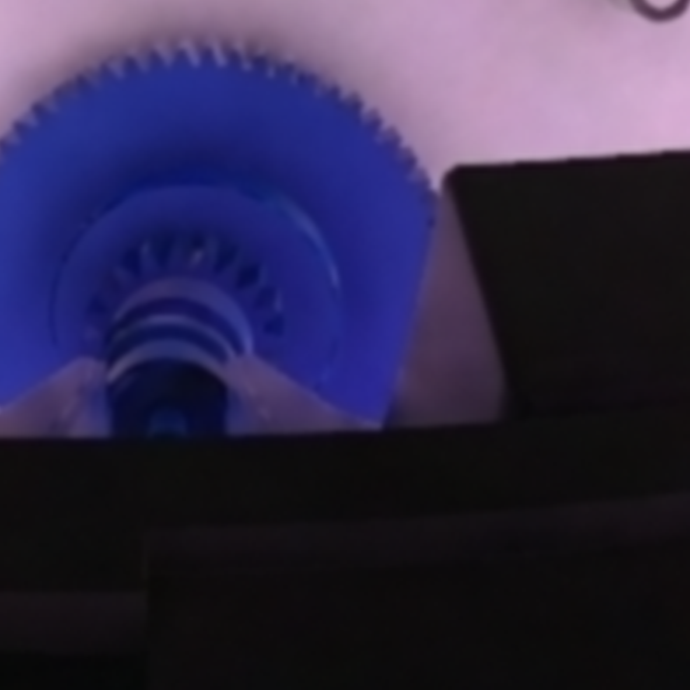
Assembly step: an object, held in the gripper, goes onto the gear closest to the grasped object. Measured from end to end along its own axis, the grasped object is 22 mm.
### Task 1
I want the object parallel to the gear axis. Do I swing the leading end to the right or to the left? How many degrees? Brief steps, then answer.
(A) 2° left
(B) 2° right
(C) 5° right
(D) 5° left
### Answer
Leading end at (168, 381)
10 mm back along its center line: (168, 409)
If it were straight, that would be at (159, 408)
The difference has a component of 8.2 px to the right
At about 10.47 px/mm, that's 8.2 / 10.47 = 0.8 mm
Its tail end leans asin(0.8 / 10) = 5° that way, so its leading end points to the left
Final answer: C
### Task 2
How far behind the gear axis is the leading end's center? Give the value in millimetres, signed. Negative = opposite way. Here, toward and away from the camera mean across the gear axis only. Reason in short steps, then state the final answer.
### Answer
Leading end at (168, 381), gear at (172, 369)
Gap along the axis ≈ 1.4 mm
Pushed straight on, it lands at (170, 377)
Its miss has a component of 8.5 px away from the viewer
Scale that way ≈ 9.13 px/mm
Offset = 8.5 / 9.13 = 0.9 mm
Final answer: 0.9
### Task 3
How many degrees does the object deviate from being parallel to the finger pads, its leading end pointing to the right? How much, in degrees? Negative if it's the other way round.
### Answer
0
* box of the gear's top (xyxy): [99, 298, 247, 438]
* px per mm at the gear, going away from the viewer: 9.1
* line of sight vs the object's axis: 17°
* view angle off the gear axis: 16°
